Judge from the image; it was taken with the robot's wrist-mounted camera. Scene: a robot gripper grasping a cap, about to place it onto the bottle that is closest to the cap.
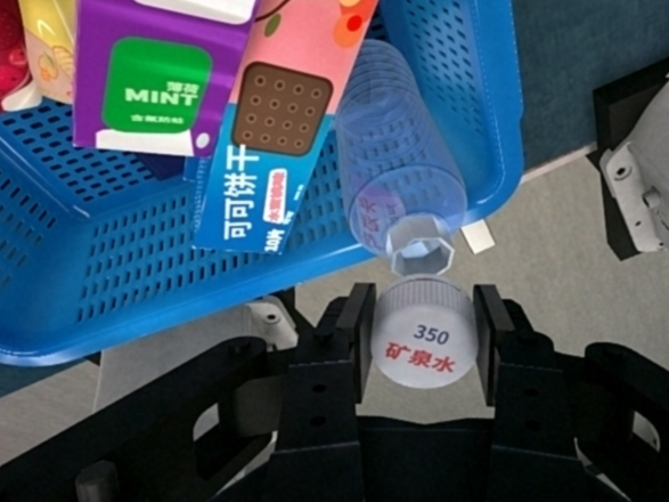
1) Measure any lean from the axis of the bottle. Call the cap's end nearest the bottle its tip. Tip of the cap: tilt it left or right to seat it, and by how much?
Left by 9.0°
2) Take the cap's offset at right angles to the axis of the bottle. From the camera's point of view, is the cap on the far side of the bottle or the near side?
The near side
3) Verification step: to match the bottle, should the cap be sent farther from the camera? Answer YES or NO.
YES
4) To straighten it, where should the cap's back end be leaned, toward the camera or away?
It should be leaned away from the camera.
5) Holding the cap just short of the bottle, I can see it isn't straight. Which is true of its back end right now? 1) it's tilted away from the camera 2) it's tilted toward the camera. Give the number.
2
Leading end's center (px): (424, 314)
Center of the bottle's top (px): (422, 260)
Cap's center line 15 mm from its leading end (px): (424, 346)
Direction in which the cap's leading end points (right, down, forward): [0.01, -0.45, 0.89]
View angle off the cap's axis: 38.3°
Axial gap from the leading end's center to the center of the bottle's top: 36.9 mm
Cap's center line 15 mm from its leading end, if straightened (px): (434, 354)
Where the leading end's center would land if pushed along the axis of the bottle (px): (403, 238)
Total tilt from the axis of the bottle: 19.5°
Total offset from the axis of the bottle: 16.1 mm
